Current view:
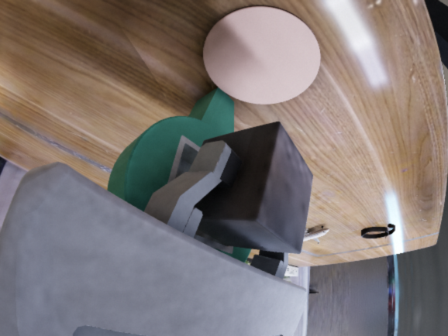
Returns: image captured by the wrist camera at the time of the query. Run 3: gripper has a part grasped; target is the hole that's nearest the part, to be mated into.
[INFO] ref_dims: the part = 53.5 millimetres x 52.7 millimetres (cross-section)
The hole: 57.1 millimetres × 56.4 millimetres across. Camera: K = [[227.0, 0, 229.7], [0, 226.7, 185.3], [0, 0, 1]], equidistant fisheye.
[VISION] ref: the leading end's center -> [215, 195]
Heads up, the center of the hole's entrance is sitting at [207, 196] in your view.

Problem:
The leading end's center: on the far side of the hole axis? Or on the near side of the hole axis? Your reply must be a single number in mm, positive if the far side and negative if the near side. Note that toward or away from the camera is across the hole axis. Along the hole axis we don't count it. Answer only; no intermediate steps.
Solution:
-1
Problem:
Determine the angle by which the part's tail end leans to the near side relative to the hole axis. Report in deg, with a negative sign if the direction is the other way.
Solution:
2
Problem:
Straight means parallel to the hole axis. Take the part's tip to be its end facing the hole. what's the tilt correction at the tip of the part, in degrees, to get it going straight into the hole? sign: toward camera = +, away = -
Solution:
+2°
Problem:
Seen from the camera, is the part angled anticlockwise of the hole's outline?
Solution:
No
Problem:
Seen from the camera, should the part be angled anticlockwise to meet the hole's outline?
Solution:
Yes
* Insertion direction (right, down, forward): [-0.75, 0.23, 0.62]
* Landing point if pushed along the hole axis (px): [207, 197]
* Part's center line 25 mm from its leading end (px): [246, 193]
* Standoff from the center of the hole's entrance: 8 mm
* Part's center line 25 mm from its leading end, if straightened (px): [245, 186]
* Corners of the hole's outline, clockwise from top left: [185, 142], [237, 178], [229, 247], [164, 221]
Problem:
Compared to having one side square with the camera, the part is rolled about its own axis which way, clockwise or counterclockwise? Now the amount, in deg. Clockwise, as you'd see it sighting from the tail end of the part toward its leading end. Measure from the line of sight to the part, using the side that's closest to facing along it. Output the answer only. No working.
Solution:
30 degrees clockwise
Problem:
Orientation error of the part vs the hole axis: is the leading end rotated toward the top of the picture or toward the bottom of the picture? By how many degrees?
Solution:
10 degrees up
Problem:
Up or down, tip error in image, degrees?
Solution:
Up 10°
